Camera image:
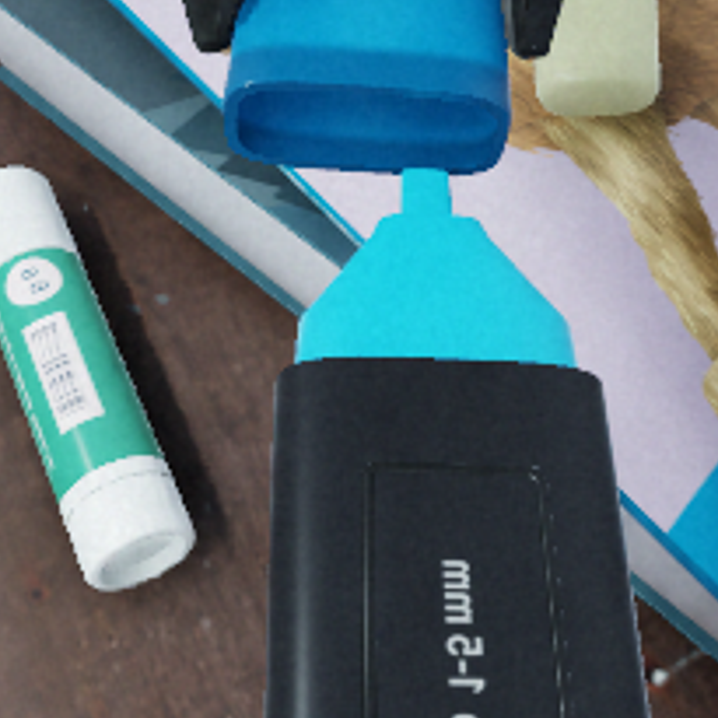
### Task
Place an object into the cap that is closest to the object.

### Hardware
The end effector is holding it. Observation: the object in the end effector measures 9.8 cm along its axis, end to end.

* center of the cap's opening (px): (365, 131)
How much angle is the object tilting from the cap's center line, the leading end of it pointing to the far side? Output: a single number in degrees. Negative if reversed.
5
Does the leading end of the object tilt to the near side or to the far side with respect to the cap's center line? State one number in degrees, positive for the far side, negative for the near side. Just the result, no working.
5
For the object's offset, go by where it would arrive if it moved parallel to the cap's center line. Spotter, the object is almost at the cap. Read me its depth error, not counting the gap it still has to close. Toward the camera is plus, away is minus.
-3.5 mm
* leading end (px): (424, 170)
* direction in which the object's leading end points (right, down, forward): [-0.01, -0.76, 0.65]
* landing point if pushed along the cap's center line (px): (424, 155)
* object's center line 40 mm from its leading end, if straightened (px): (417, 587)
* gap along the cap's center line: 1.9 mm
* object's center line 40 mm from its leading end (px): (445, 569)
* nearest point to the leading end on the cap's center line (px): (365, 147)
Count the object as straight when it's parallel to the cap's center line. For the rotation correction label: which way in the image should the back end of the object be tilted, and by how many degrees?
Left, 3°
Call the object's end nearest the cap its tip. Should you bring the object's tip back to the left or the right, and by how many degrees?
The right, 3°
